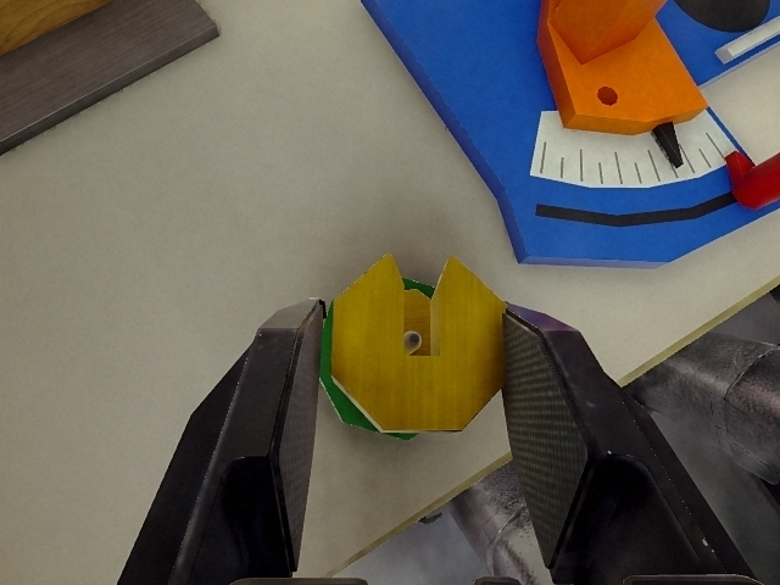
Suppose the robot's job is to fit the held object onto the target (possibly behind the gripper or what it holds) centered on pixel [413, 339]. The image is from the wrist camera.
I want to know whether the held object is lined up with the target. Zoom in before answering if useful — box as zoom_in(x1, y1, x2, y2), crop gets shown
zoom_in(280, 210, 560, 490)
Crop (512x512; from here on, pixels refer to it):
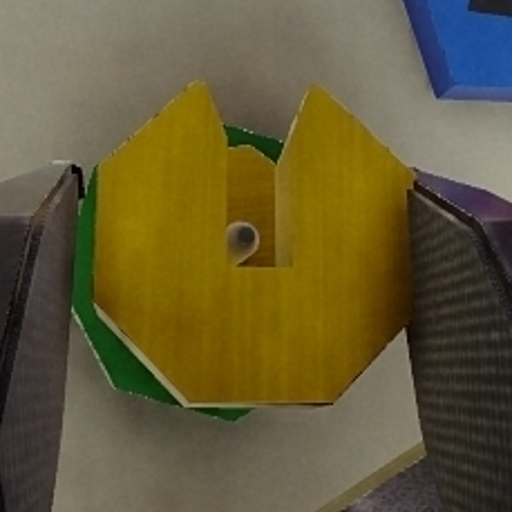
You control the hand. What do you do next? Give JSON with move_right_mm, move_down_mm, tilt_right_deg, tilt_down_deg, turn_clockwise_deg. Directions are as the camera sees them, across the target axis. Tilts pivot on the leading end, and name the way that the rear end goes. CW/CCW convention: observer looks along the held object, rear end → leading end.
{"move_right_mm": 3.6, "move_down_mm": -5.8, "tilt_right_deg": 4, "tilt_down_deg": 4, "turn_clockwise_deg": 0}
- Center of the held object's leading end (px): (246, 257)
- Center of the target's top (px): (244, 236)
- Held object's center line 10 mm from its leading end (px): (256, 240)
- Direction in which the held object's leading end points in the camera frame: [-0.06, 0.31, 0.95]
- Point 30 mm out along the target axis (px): (291, 197)
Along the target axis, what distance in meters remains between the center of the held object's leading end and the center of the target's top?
Can't tell exactly when looking along the axis: roughly 0.0140 to 0.0280 m. A side view would help.
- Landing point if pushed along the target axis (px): (221, 275)
